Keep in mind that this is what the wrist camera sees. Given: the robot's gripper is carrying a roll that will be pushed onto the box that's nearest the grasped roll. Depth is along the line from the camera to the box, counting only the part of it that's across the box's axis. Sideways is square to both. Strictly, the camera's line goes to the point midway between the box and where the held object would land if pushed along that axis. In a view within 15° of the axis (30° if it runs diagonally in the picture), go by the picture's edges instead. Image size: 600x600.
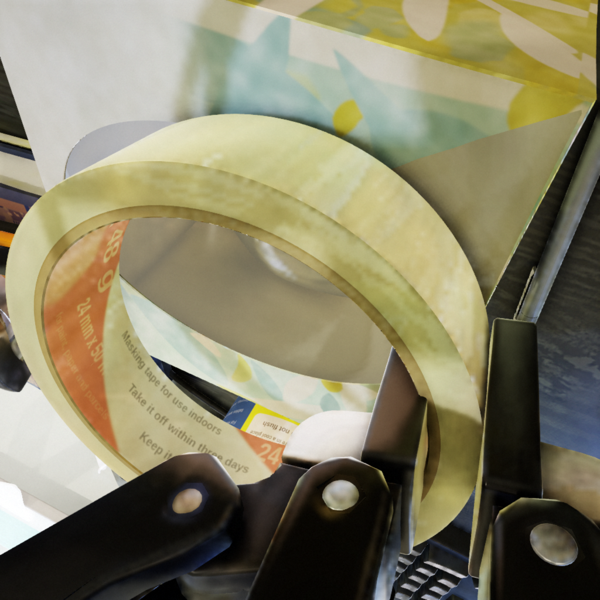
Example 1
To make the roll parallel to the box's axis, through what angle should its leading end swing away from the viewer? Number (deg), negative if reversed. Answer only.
-10
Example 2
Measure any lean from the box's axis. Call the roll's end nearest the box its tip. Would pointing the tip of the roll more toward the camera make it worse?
No
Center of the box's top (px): (230, 264)
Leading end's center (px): (268, 328)
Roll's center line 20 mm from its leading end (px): (228, 389)
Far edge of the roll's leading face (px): (190, 420)
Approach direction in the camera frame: [0.41, -0.64, 0.65]
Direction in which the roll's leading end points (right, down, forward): [0.34, -0.55, 0.77]
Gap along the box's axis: 10.2 mm
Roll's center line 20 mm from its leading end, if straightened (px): (222, 397)
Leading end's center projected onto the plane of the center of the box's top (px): (287, 299)
